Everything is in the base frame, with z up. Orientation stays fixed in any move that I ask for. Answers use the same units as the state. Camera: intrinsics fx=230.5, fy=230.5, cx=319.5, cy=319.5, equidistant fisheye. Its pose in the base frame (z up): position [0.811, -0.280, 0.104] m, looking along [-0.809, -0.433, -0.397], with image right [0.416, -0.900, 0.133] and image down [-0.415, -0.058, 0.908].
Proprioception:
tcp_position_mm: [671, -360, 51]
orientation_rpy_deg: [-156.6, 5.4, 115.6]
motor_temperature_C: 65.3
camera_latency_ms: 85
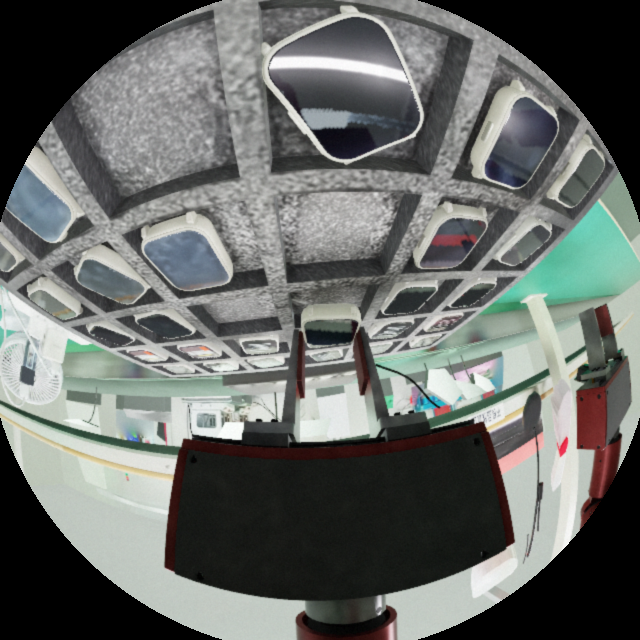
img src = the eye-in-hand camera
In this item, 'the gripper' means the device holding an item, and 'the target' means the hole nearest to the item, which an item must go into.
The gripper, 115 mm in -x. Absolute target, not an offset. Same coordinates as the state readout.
[556, -360, 51]
